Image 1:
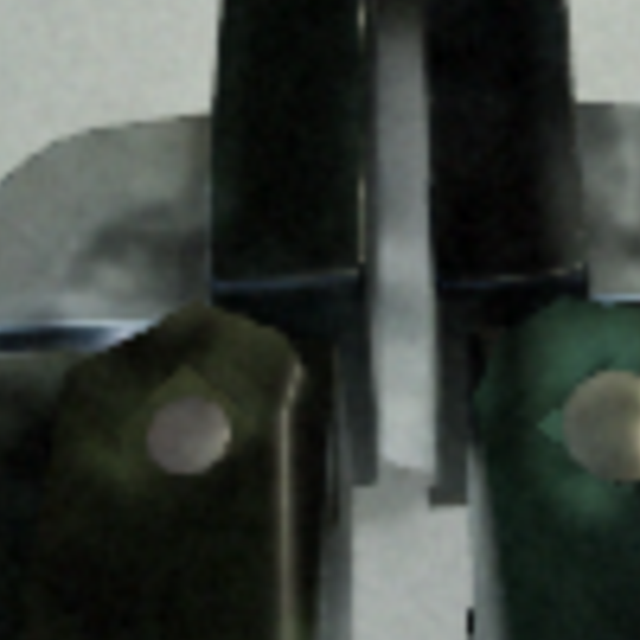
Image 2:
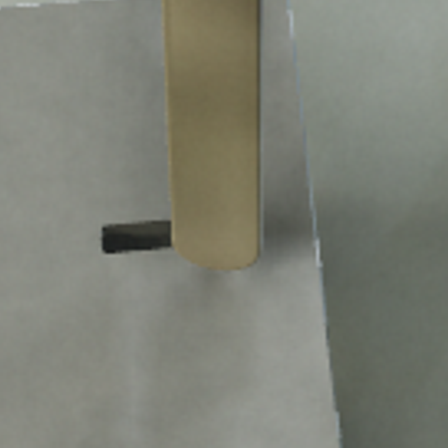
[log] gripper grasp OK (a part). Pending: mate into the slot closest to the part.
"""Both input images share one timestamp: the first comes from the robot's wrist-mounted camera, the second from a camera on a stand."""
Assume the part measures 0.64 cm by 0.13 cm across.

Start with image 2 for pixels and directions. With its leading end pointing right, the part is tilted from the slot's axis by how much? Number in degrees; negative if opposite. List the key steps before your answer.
Leading end at (217, 263)
20 mm back along its center line: (214, 110)
If it were straight, that would be at (217, 160)
The difference has a component of 2.3 px left
At about 15.04 px/mm, that's 2.3 / 15.04 = 0.2 mm
Its top leans asin(0.2 / 20) = 1° that way, so its leading end points right
Final answer: 1
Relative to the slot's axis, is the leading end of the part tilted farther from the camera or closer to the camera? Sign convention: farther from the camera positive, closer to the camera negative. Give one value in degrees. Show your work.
If it were straight, the part would be seen about 20° from end-on
It's seen about 31° from end-on
Its top leans 31 - 20 = 11° farther from the camera, so its leading end points closer to the camera
Final answer: -11
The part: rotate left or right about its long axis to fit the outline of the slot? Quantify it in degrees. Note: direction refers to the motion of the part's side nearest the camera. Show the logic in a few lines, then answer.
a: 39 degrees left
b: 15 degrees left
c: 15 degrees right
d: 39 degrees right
Across its leading end, its midline runs from (179, 258) to (255, 268)
Matched to the slot, that would run from (179, 267) to (255, 260)
So it's rolled about 15° left
Final answer: c
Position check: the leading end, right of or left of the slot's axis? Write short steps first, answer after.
Leading end at (217, 263), slot at (151, 235)
Gap along the axis ≈ 0.6 mm
Pushed straight in, it lands at (217, 266)
Its miss has a component of 65.2 px right
Scale that way ≈ 13.88 px/mm
Offset = 65.2 / 13.88 = 4.7 mm
Final answer: right
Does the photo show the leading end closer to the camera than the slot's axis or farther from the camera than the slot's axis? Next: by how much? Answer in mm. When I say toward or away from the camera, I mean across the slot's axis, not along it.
closer, 2.5 mm
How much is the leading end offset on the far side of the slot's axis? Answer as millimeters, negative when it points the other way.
-2.5
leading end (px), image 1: (415, 461)
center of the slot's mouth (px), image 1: (467, 494)
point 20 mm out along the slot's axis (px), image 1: (468, 375)
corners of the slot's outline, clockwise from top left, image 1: (426, 484), (508, 480), (510, 505), (426, 509)
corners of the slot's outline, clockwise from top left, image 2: (99, 225), (200, 216), (203, 244), (102, 254)
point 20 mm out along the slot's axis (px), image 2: (146, 130)
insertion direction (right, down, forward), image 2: [-0.04, 0.41, 0.91]
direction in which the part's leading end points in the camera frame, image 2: [-0.03, 0.57, 0.82]
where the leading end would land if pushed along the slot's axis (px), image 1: (415, 465)
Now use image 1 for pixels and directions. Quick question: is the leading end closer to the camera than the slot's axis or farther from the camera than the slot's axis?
farther
